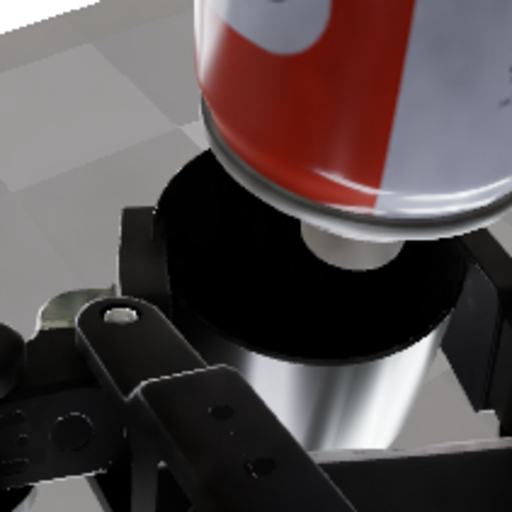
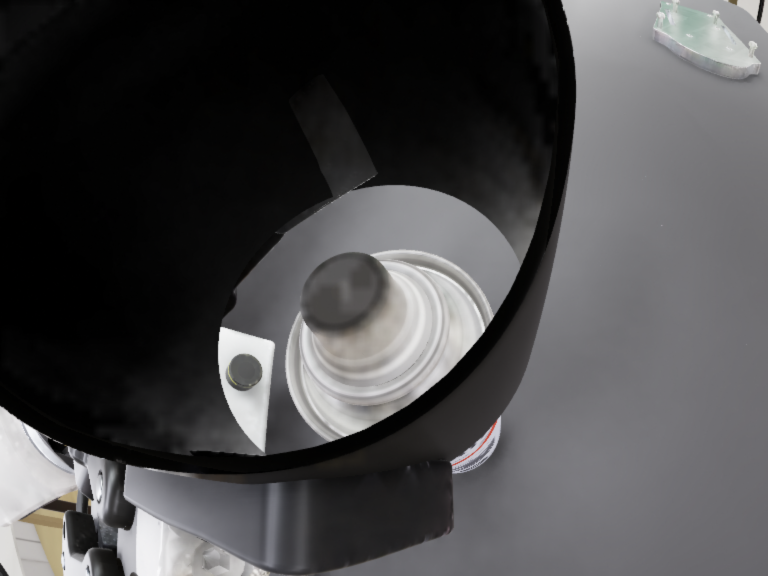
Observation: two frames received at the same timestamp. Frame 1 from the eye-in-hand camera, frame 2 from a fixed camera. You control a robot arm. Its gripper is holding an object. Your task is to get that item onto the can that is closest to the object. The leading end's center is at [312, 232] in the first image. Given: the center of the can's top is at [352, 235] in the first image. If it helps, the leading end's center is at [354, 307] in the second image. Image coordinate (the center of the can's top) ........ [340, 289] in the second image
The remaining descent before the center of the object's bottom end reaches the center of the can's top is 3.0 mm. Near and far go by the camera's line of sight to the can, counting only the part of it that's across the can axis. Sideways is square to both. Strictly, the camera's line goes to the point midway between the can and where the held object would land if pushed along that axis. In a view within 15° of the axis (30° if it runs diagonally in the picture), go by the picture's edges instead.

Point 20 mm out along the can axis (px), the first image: [334, 317]
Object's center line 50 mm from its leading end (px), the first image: [278, 402]
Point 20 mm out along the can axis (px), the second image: [280, 212]
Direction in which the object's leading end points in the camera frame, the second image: [0.26, 0.49, 0.83]
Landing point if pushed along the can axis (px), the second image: [361, 315]
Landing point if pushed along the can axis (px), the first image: [314, 219]
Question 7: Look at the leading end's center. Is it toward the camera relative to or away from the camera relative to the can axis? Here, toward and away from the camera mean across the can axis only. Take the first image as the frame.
Away
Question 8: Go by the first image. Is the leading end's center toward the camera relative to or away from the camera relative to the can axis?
Away
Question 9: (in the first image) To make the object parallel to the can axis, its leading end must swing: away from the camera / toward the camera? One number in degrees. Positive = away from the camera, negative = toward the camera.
2
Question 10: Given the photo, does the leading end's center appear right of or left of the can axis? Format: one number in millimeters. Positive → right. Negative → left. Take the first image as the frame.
-6.5
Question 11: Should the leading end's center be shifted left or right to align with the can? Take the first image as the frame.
Right
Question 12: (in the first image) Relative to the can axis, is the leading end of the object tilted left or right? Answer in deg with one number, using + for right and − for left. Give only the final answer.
1
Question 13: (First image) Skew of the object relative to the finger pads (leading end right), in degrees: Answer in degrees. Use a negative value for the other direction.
0
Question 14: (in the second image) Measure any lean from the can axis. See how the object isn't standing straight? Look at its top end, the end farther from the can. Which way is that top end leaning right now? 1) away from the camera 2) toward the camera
2
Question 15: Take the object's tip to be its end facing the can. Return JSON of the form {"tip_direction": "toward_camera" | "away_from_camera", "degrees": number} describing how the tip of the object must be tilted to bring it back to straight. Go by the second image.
{"tip_direction": "toward_camera", "degrees": 2}
